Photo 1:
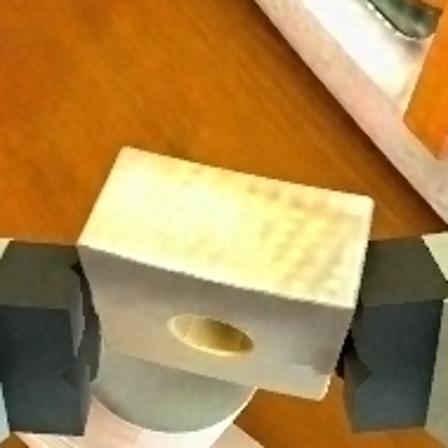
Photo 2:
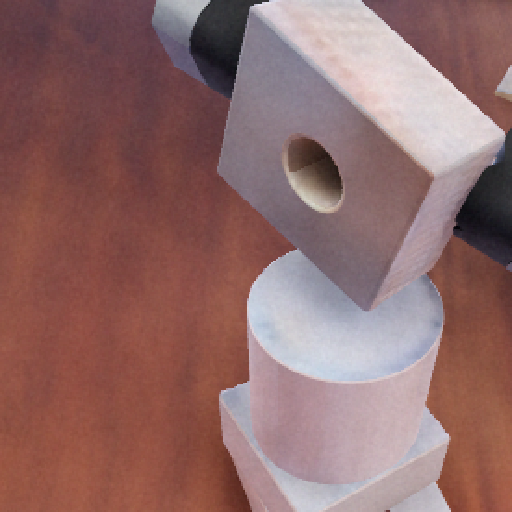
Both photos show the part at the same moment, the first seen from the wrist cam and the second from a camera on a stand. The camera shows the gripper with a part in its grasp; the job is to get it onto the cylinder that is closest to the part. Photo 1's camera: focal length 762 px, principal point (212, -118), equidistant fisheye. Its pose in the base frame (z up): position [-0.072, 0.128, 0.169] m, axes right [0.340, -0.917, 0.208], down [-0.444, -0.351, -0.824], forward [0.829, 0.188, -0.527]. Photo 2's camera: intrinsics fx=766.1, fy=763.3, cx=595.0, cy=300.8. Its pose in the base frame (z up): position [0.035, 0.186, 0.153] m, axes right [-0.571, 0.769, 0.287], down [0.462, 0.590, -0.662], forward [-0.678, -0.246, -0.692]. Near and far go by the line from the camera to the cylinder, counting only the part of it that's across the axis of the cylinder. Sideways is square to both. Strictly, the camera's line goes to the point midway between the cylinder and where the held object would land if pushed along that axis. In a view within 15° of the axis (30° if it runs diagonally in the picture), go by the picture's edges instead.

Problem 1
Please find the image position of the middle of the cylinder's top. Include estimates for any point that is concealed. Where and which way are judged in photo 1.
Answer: (169, 345)

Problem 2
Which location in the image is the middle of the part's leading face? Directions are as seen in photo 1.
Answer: (226, 332)

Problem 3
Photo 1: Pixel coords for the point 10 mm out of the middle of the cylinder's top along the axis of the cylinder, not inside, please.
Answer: (181, 319)

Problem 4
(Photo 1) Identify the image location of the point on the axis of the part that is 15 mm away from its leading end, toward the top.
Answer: (227, 283)

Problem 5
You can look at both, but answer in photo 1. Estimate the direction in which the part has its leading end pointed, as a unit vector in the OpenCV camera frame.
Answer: [0.00, 0.85, 0.53]

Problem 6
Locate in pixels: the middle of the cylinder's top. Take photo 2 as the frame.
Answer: (349, 305)

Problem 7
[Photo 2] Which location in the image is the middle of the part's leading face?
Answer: (328, 223)

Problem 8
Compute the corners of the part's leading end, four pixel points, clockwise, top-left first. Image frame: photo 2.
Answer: (214, 172), (295, 139), (434, 269), (366, 316)

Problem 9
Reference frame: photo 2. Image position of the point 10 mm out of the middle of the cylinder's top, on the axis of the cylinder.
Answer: (354, 260)

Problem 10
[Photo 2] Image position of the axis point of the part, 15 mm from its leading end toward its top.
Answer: (355, 151)

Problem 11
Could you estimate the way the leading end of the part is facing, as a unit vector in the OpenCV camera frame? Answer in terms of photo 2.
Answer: [-0.47, 0.56, 0.68]

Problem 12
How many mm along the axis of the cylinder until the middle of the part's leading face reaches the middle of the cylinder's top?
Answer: 12 mm

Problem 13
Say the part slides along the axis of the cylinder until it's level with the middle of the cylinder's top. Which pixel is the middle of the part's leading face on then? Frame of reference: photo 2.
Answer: (324, 281)

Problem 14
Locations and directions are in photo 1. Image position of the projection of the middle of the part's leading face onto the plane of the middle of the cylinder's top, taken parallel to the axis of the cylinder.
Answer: (207, 363)

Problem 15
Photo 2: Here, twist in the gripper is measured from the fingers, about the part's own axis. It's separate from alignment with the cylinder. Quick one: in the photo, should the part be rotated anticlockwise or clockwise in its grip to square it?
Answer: It should be rotated anticlockwise in its grip.

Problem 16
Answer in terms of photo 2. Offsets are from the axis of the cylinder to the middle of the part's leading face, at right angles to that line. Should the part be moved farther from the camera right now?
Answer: No

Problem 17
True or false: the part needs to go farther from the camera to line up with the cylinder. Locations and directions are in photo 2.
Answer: False

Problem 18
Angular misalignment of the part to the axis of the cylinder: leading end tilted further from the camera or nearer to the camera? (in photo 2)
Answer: Further

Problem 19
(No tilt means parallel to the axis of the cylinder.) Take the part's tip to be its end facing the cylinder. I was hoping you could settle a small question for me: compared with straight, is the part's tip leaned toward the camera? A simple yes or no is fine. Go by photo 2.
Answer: No

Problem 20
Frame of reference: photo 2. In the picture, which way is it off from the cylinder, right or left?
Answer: left

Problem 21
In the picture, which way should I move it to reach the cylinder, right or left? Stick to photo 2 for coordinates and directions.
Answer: right

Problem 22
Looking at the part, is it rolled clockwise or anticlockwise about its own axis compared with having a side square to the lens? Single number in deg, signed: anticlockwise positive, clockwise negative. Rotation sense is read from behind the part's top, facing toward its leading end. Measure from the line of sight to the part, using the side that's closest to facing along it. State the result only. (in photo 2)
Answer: -31
